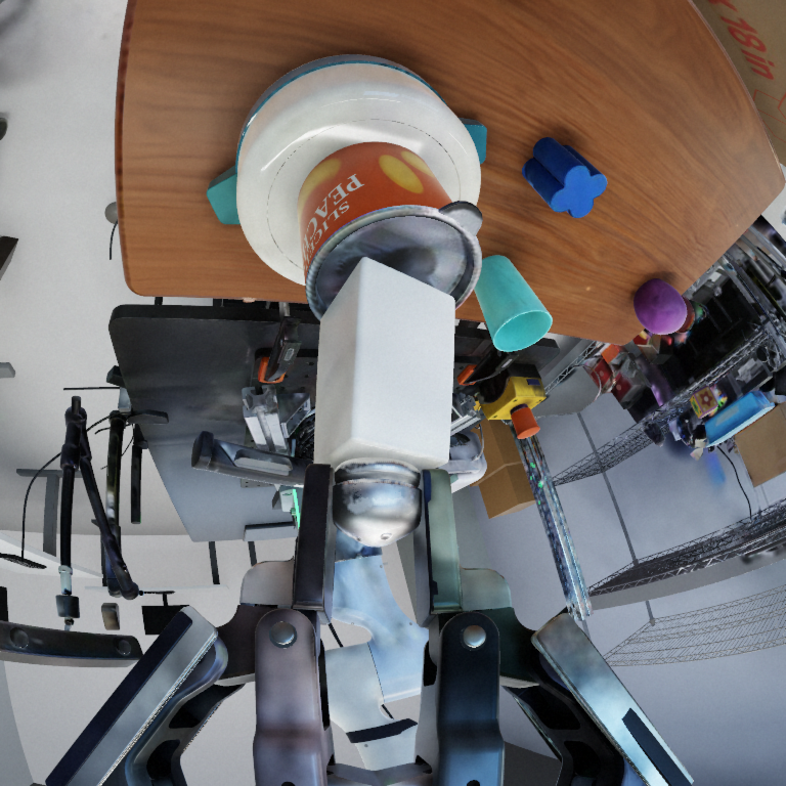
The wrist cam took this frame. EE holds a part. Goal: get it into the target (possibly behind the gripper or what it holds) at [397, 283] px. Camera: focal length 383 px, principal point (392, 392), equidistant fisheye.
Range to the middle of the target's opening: 13.8 cm
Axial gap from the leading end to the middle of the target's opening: 7 mm
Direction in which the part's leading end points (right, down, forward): [0.02, -0.86, 0.51]
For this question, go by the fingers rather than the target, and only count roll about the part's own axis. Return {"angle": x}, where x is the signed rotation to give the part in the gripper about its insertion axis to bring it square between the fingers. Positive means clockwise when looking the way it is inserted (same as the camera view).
{"angle": -25}
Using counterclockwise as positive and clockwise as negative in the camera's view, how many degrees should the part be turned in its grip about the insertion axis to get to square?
+25°
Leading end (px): (385, 307)
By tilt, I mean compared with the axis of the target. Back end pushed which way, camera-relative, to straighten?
Away from the camera.
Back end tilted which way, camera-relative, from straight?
Toward the camera.
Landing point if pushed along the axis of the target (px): (381, 292)
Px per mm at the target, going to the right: 2.8
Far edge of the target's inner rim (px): (410, 329)
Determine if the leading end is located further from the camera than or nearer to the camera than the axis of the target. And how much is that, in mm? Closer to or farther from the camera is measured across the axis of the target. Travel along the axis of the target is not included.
Further, 2 mm
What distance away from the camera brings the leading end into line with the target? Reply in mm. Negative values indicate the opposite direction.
-2
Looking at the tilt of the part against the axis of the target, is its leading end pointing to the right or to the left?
Right
